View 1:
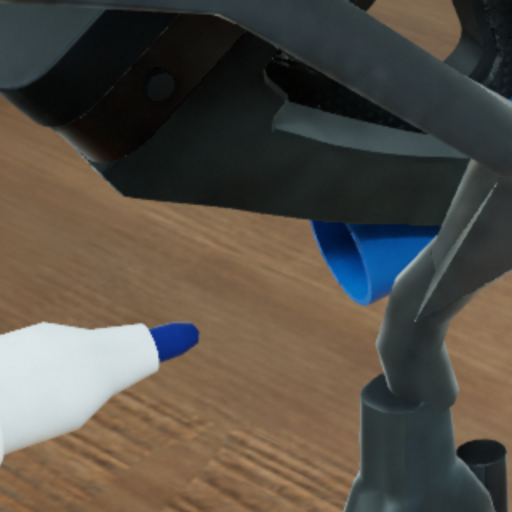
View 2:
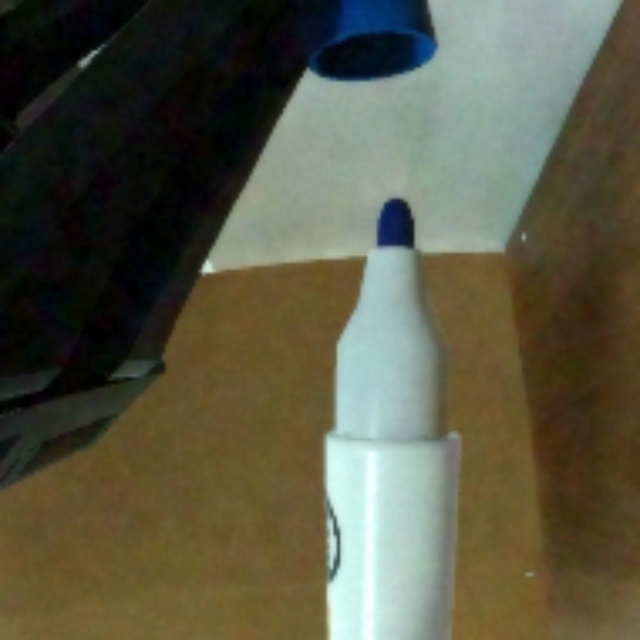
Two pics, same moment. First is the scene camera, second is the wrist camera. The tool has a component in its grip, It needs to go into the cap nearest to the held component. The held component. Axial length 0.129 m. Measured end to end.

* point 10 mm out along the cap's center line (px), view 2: (385, 124)
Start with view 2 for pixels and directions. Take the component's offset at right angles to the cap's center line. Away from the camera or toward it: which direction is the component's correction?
Away from the camera.
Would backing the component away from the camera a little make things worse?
No
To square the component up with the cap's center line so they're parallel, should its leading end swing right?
no
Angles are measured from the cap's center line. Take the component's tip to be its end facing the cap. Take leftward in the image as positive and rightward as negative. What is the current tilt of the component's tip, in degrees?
-9°
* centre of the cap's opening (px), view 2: (372, 56)
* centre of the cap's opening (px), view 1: (339, 248)
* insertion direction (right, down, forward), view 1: [0.86, -0.42, 0.30]
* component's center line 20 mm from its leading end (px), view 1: (39, 382)
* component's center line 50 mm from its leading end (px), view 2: (390, 612)
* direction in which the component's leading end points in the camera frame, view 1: [0.87, -0.29, 0.39]
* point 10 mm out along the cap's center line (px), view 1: (265, 282)
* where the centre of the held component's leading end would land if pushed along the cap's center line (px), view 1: (352, 258)
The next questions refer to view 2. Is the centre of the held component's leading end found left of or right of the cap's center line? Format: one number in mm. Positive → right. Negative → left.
0
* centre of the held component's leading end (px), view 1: (199, 331)
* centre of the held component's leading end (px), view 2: (396, 197)
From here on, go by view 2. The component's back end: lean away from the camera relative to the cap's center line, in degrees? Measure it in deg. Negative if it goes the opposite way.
-1
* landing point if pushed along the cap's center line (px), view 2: (368, 44)
